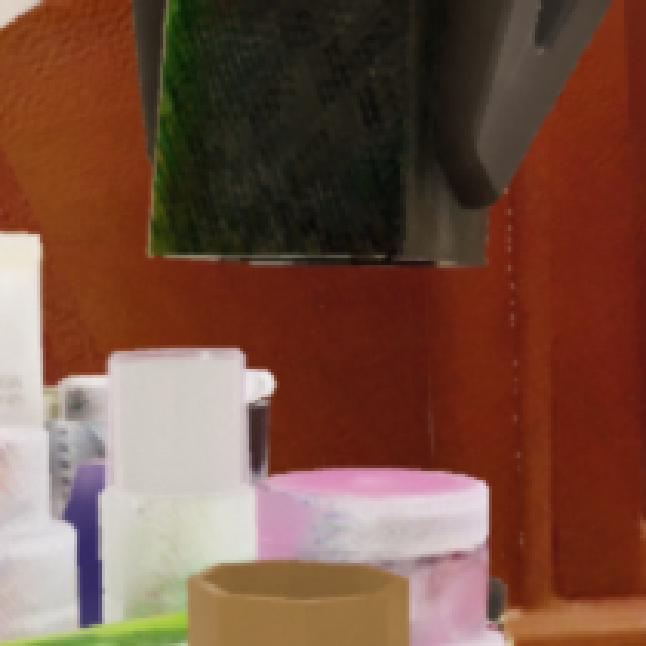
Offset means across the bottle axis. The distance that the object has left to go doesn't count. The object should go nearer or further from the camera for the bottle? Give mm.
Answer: Nearer, 7 mm.
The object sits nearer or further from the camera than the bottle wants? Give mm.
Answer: Further, 7 mm.
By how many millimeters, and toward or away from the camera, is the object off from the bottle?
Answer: 7 mm away from the camera.
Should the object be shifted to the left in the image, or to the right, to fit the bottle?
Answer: It should be shifted to the left.
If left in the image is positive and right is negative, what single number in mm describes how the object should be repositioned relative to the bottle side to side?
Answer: +3 mm
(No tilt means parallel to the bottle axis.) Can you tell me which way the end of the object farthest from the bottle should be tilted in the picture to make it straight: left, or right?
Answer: Left
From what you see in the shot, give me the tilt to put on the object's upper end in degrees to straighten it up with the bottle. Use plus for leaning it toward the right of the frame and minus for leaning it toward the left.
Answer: -4.0°
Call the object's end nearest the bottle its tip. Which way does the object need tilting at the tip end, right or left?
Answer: Right
